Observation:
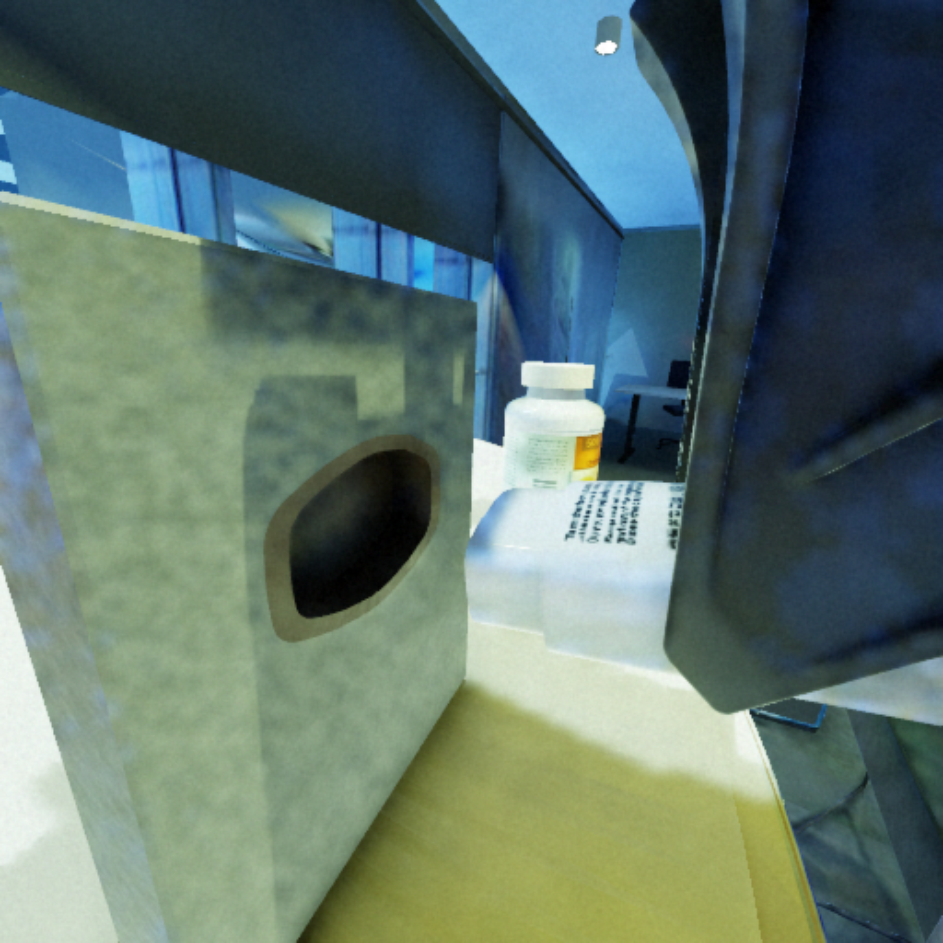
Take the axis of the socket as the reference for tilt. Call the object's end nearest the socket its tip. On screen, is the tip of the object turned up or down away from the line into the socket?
down
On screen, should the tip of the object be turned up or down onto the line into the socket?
up
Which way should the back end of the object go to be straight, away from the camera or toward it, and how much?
Away from the camera, 4 degrees.
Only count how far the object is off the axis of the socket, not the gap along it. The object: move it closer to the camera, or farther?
Closer
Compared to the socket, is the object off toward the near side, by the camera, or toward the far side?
Toward the far side, 24.9 mm.
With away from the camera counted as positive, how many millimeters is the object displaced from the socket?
24.9 mm
